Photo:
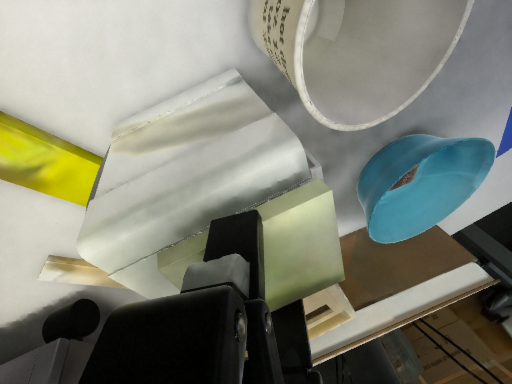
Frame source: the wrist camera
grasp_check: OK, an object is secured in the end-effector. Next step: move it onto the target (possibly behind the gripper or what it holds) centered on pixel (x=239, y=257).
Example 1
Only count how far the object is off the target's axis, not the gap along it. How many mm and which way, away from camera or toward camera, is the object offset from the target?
8.6 mm toward the camera.
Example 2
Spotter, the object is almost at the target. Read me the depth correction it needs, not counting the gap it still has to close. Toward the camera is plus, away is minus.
-8.6 mm
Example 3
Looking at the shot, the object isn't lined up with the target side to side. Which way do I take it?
Left
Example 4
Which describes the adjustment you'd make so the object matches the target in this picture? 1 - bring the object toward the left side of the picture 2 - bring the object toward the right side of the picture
1
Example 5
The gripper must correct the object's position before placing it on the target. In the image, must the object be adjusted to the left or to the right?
To the left
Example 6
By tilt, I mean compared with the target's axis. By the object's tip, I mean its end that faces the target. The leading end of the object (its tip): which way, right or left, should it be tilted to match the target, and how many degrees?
Left, 2°
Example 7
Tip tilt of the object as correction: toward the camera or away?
As correction, the tip should be tilted 4° toward the camera.
